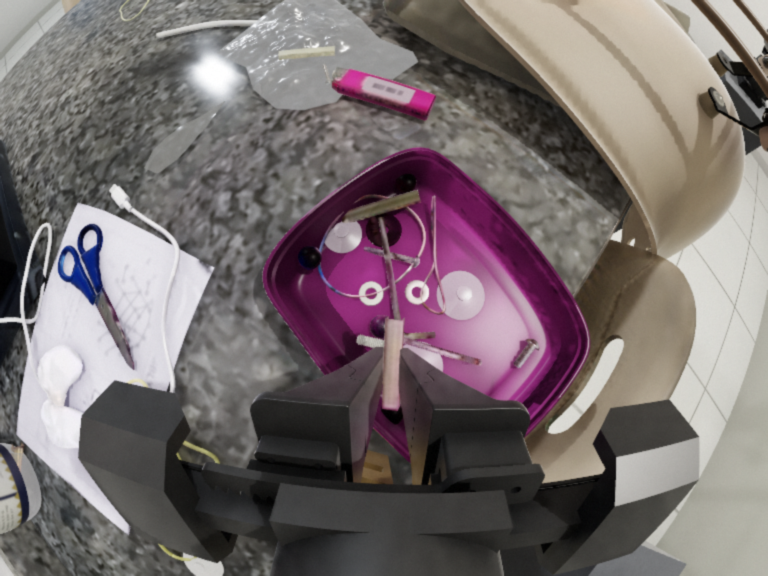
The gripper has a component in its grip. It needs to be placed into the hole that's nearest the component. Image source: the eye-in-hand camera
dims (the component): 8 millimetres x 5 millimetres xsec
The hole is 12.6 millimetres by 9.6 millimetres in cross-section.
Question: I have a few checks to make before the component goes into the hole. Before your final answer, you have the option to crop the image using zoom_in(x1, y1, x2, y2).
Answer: zoom_in(260, 310, 440, 490)
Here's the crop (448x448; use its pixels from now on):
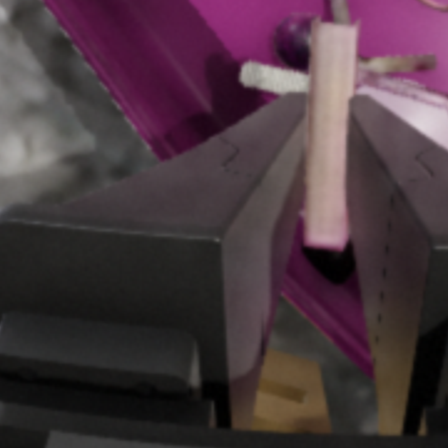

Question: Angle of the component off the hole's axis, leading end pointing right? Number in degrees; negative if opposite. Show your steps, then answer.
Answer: Leading end at (325, 242)
30 mm back along its center line: (332, 103)
If it were straight, that would be at (371, 100)
The difference has a component of 35.2 px left
At about 5.2 px/mm, that's 35.2 / 5.2 = 6.8 mm
Its rear end leans asin(6.8 / 30) = 13° that way, so its leading end points right
=> 13

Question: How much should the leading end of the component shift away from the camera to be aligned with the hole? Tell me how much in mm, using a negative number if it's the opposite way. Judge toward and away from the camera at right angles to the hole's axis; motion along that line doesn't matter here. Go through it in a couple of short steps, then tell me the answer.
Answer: Leading end at (325, 242), hole at (277, 389)
Gap along the axis ≈ 32.9 mm
Pushed straight in, it lands at (275, 391)
Its miss has a component of 2.9 px towards the camera
Scale that way ≈ 1.43 px/mm
Offset = 2.9 / 1.43 = 2.0 mm
=> 2.0

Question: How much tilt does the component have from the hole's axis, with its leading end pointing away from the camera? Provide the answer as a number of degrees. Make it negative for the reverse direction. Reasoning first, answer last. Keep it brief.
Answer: If it were straight, the component would be seen about 83° from end-on
It's seen about 59° from end-on
Its rear end leans 83 - 59 = 24° towards the camera, so its leading end points away from the camera
=> 24

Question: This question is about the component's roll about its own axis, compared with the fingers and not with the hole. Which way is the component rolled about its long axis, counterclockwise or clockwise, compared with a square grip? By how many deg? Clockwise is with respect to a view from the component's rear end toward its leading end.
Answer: Unclear from this view: somewhere between 24° clockwise and 5° counterclockwise. I'd look again from closer, or from another side.

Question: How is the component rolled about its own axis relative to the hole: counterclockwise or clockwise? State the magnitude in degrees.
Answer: Hard to tell from this view: somewhere between 28° clockwise and 1° counterclockwise. A closer look or another angle would help.
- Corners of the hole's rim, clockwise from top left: (248, 373), (306, 390), (308, 405), (247, 387)
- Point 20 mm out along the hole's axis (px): (307, 301)
